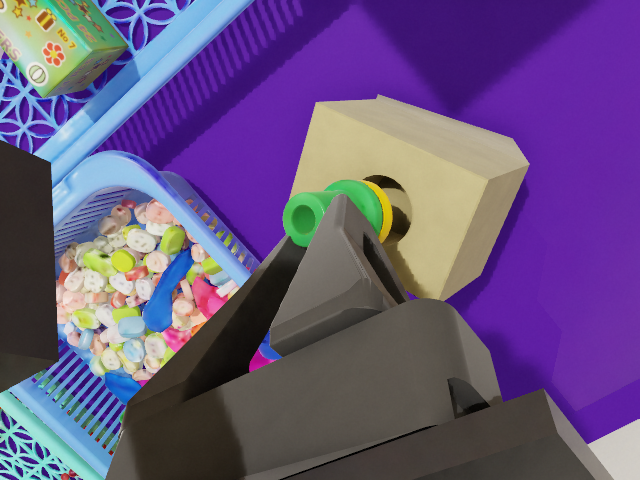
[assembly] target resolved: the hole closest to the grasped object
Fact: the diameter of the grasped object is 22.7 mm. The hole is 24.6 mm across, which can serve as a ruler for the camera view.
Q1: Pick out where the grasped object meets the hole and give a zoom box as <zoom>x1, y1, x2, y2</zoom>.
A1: <zoom>230, 100, 450, 320</zoom>
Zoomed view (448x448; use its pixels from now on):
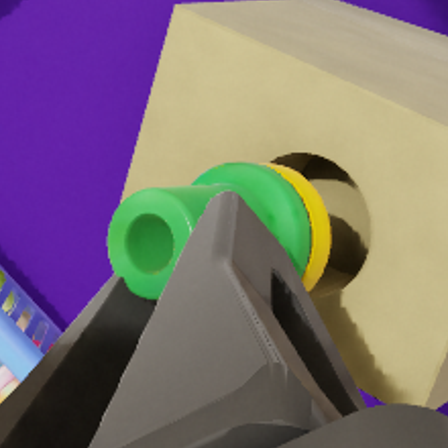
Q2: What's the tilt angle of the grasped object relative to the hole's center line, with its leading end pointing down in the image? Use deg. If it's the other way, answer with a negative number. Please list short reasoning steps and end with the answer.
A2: Leading end at [268, 235]
30 mm back along its center line: [154, 243]
If it were straight, that would be at [157, 273]
The difference has a component of 29.4 px up in the image
At about 7.31 px/mm, that's 29.4 / 7.31 = 4.0 mm
Its back end leans asin(4.0 / 30) = 8° that way, so its leading end points down in the image
=> 8
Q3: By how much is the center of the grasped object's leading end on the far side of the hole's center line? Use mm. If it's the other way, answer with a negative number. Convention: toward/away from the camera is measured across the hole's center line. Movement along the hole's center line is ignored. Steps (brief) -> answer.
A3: Leading end at [268, 235], hole at [304, 225]
Gap along the axis ≈ 15.8 mm
Pushed straight in, it lands at [316, 219]
Its miss has a component of 14.2 px towards the camera
Scale that way ≈ 5.2 px/mm
Offset = 14.2 / 5.2 = 2.7 mm
=> -2.7
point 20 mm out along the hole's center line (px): [241, 247]
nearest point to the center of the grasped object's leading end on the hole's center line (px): [255, 242]
